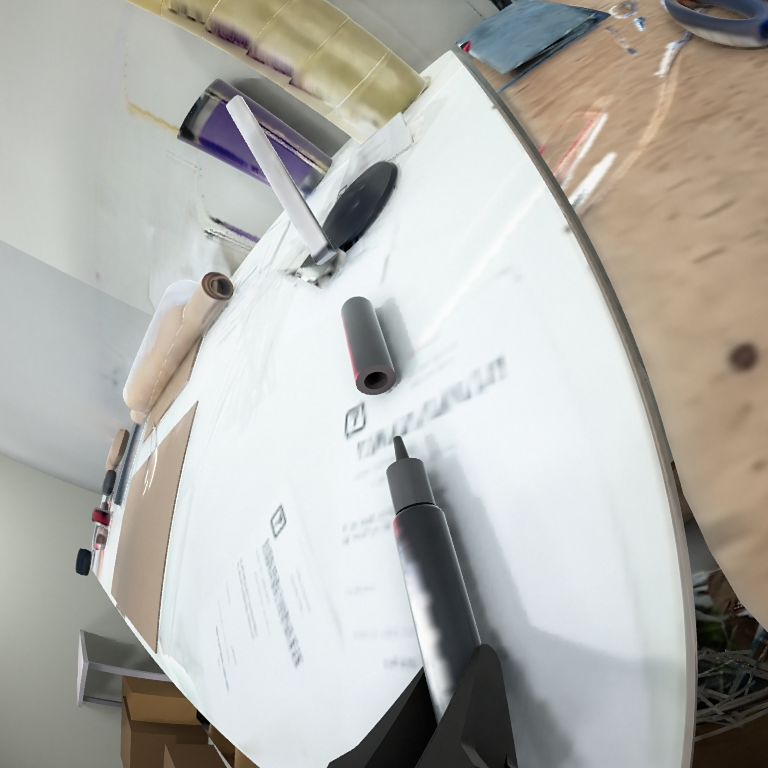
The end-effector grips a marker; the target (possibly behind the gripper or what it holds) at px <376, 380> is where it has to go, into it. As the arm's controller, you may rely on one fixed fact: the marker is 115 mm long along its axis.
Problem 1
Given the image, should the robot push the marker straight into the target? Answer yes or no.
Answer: No. Tilt the marker's tail end 3° away from the camera, pivoting on its leading end. Shift the marker 1.7 mm left and 2.0 mm away from the camera. Then slide it straight in.
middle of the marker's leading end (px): [397, 437]
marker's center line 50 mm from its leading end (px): [435, 589]
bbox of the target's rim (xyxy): [364, 371, 387, 389]
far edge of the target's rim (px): [378, 388]
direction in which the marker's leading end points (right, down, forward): [-0.17, -0.67, 0.72]
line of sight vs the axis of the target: 46°
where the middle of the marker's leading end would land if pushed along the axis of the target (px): [379, 375]
